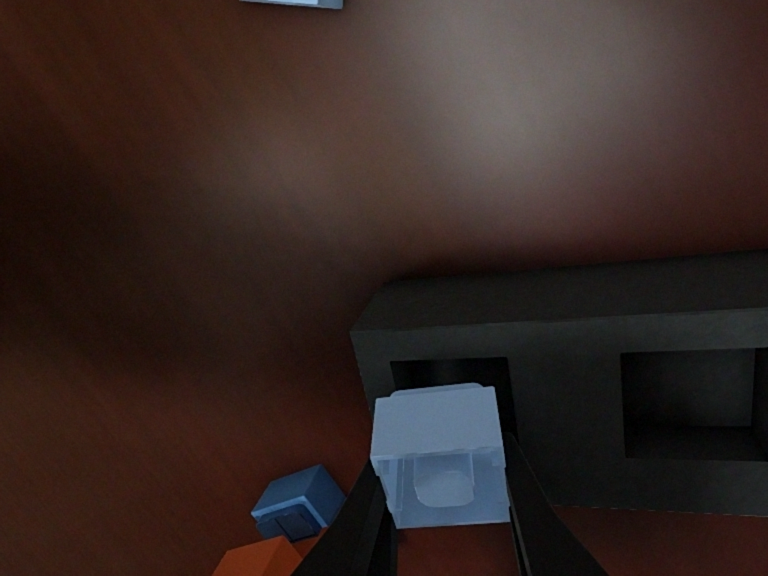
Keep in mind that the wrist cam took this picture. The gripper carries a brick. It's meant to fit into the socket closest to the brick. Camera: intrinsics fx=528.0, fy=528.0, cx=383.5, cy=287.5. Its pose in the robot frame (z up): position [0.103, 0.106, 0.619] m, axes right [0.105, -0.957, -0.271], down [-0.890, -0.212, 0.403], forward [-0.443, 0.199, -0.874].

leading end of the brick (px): (442, 417)
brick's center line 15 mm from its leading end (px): (443, 461)
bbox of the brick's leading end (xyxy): [387, 380, 492, 450]
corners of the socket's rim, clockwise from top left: (389, 361), (507, 356), (520, 455), (410, 453)
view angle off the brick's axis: 49°
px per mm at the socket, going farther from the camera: 2.7
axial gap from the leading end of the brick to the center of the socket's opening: 5 mm
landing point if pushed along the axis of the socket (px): (444, 407)
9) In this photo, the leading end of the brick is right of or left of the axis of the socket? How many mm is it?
3 mm left
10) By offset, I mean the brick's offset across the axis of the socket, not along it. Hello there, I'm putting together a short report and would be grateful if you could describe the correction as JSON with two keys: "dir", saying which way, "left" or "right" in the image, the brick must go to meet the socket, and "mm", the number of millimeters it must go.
{"dir": "right", "mm": 3}
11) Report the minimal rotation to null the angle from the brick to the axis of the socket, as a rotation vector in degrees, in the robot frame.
[-13, 9, 0]
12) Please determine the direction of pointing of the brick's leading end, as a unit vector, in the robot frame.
[0.16, 0.23, -0.96]
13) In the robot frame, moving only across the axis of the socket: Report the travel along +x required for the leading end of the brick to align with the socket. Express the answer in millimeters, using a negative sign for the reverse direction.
1
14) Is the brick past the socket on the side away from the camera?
Yes
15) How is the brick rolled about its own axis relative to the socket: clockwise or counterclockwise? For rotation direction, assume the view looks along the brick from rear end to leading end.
clockwise
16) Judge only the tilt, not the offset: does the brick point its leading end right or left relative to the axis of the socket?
left
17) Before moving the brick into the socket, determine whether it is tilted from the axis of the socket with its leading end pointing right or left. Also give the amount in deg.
13° left
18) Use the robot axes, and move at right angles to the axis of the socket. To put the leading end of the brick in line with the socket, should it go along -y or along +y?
-y
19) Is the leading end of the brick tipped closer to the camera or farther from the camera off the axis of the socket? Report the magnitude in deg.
9° closer
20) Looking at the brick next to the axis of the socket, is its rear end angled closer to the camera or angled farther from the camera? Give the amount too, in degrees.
9° farther
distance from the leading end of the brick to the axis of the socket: 3 mm
